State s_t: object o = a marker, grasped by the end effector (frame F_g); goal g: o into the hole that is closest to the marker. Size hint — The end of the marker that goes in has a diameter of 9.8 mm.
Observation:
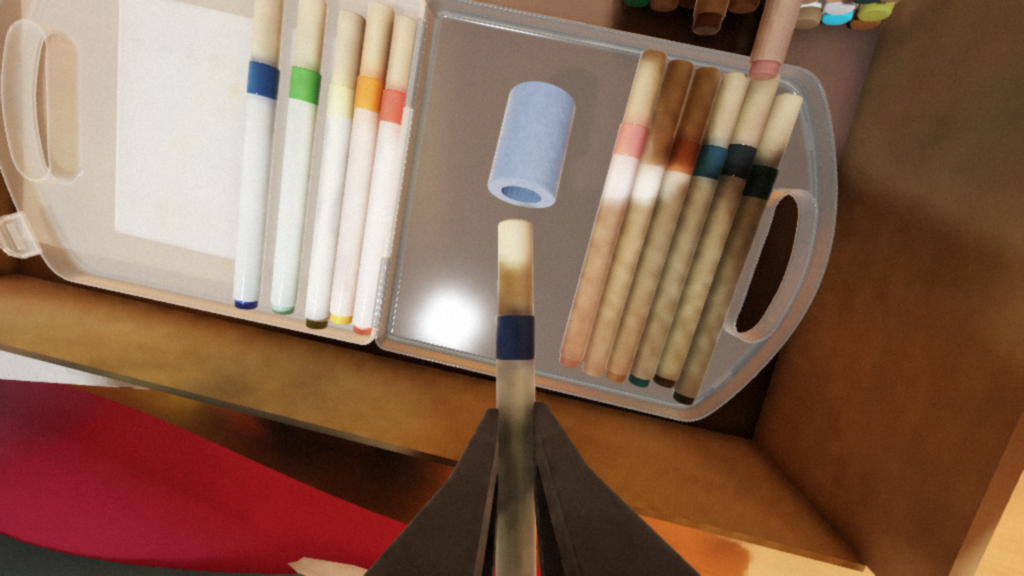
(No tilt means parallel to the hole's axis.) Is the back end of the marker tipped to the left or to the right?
right

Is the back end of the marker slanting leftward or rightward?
It slants rightward.

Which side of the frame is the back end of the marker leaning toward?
Right

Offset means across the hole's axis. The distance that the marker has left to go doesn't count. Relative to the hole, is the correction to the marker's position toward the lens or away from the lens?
Toward the lens
